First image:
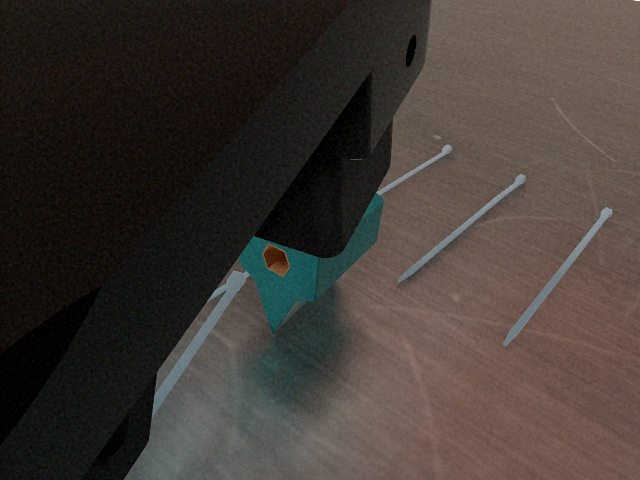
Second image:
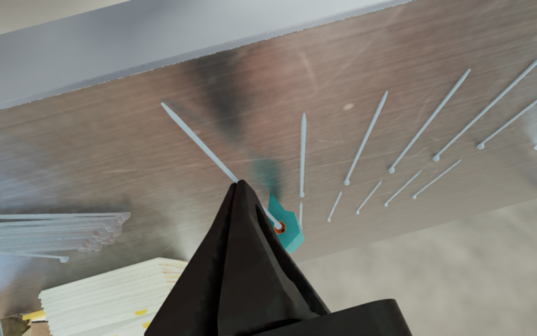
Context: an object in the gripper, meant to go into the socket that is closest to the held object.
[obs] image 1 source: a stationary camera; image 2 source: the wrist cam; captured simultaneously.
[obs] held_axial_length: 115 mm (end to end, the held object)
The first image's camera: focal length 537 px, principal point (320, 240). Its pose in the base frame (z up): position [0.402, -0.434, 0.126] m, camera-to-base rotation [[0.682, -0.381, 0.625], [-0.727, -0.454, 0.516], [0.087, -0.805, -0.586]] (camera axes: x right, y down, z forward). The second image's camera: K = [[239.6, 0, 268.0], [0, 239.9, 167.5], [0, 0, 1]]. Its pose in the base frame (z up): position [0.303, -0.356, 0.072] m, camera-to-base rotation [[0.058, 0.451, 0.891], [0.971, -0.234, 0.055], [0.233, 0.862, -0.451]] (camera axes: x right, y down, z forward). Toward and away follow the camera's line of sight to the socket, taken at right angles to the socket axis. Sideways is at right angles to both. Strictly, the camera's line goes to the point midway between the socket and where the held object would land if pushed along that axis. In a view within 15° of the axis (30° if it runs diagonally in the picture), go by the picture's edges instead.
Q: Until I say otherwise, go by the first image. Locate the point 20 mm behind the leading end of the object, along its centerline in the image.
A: (200, 333)
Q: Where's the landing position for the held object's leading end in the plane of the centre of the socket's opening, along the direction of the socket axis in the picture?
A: (271, 250)
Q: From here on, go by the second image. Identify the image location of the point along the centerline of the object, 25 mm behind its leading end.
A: (264, 211)
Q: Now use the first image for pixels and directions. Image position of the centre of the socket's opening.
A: (276, 260)
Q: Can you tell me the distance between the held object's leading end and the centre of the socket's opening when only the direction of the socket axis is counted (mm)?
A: 13.2
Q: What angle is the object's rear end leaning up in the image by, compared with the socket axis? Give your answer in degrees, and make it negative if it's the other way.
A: -16
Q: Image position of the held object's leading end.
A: (241, 273)
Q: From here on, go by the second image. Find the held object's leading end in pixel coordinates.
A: (279, 227)
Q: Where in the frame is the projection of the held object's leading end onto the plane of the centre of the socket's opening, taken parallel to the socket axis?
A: (282, 230)
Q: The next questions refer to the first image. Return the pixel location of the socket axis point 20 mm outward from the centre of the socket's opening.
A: (229, 297)
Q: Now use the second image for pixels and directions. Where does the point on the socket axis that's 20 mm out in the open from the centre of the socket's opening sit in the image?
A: (274, 222)
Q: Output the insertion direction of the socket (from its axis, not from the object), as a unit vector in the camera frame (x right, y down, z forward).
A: [0.23, 0.40, 0.89]
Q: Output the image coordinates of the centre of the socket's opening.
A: (279, 227)
